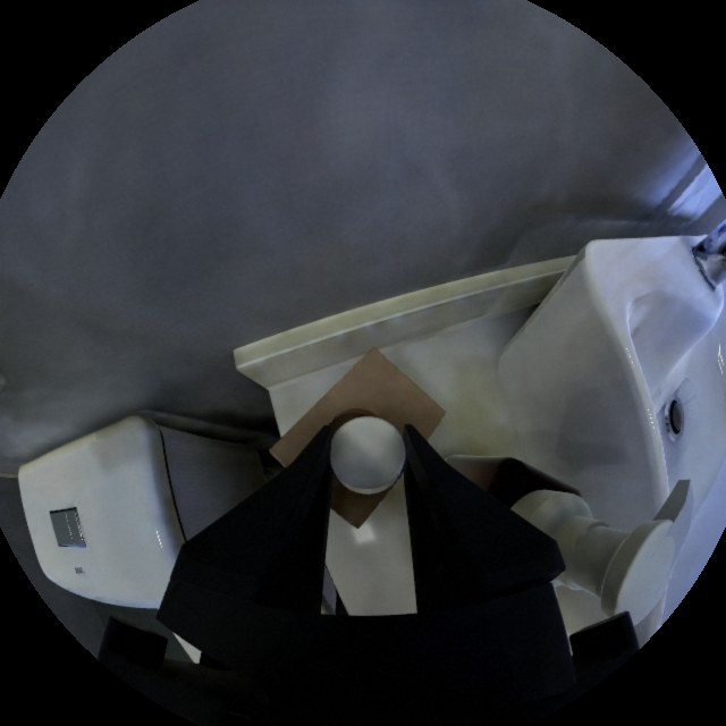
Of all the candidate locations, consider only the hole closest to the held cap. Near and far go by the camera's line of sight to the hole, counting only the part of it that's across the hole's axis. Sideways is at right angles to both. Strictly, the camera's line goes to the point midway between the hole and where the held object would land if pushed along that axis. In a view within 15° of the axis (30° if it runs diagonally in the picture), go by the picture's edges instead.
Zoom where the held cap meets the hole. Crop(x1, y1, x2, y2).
crop(250, 320, 460, 530)
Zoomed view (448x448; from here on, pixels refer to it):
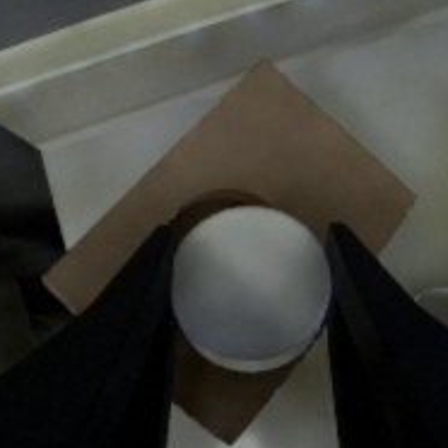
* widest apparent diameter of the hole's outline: 143 px
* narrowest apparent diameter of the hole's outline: 136 px
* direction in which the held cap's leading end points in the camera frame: [0.02, 0.57, 0.82]
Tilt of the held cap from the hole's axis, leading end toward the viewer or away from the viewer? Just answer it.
away
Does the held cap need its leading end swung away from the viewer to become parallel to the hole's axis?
no
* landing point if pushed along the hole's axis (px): (230, 305)
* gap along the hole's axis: 17.5 mm
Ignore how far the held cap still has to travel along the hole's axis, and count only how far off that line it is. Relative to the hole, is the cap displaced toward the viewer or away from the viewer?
Toward the viewer
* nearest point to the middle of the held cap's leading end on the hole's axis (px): (250, 244)
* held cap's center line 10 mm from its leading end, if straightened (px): (264, 294)
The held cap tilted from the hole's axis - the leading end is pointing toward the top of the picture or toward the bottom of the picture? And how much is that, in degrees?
15 degrees down
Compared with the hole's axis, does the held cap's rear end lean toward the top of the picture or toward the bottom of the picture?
up
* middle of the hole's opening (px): (231, 257)
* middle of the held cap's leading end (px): (250, 299)
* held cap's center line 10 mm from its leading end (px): (250, 286)
